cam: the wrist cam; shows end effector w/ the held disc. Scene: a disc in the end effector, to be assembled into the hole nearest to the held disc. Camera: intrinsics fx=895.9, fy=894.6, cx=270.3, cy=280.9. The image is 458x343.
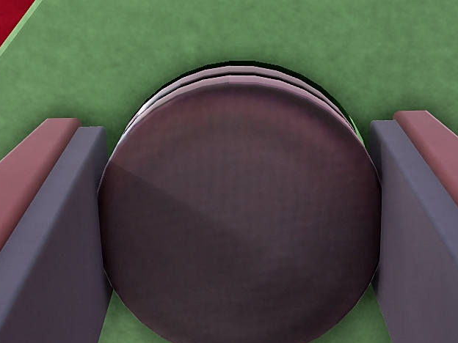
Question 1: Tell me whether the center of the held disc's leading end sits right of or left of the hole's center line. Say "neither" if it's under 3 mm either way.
neither
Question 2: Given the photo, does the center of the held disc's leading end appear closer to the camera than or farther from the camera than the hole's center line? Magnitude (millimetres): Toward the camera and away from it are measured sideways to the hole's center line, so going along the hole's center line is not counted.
1.9 mm closer
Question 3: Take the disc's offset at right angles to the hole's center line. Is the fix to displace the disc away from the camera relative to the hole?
Yes
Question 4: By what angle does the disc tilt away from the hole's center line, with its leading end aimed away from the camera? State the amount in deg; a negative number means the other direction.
1
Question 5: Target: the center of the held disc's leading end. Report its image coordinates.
(240, 198)
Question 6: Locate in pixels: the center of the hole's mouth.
(242, 193)
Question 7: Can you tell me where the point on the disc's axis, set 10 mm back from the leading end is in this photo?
(241, 222)
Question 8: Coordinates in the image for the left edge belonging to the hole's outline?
(111, 203)
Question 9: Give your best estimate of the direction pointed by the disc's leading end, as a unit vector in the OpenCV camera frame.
[-0.04, -0.37, 0.93]
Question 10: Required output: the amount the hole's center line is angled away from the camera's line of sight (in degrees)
17
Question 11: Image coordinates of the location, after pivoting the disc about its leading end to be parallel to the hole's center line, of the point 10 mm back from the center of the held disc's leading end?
(242, 223)
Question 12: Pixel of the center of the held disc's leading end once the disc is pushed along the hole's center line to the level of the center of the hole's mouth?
(238, 180)
